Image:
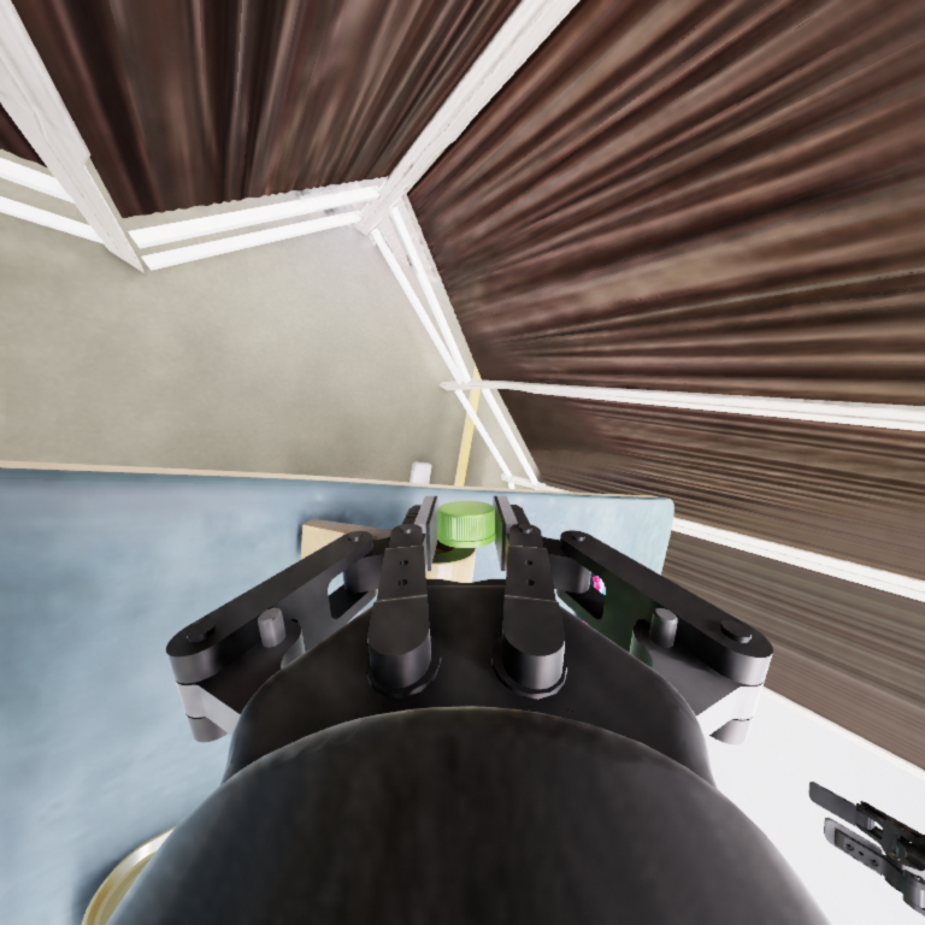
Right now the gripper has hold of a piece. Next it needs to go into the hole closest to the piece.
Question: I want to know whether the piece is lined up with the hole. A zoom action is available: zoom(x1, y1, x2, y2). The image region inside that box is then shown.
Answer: zoom(330, 400, 580, 650)
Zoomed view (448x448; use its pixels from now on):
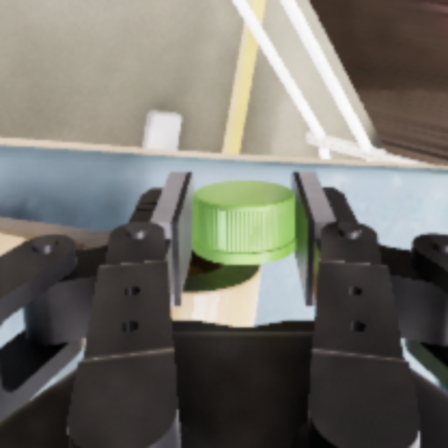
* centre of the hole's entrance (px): [174, 252]

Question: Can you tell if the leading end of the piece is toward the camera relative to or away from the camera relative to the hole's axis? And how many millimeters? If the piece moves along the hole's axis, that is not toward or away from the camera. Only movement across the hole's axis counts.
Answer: 1 mm toward

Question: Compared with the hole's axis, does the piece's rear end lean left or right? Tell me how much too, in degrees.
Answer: 7° left

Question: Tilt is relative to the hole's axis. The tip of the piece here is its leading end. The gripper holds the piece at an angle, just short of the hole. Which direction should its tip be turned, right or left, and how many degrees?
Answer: Left, 7 degrees
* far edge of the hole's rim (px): [179, 234]
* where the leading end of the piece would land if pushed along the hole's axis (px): [242, 261]
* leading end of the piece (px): [244, 244]

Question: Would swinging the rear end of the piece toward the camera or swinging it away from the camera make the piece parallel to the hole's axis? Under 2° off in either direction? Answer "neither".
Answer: neither

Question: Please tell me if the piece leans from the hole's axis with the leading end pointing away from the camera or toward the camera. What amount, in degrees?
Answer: 0°
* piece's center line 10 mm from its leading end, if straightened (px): [248, 211]
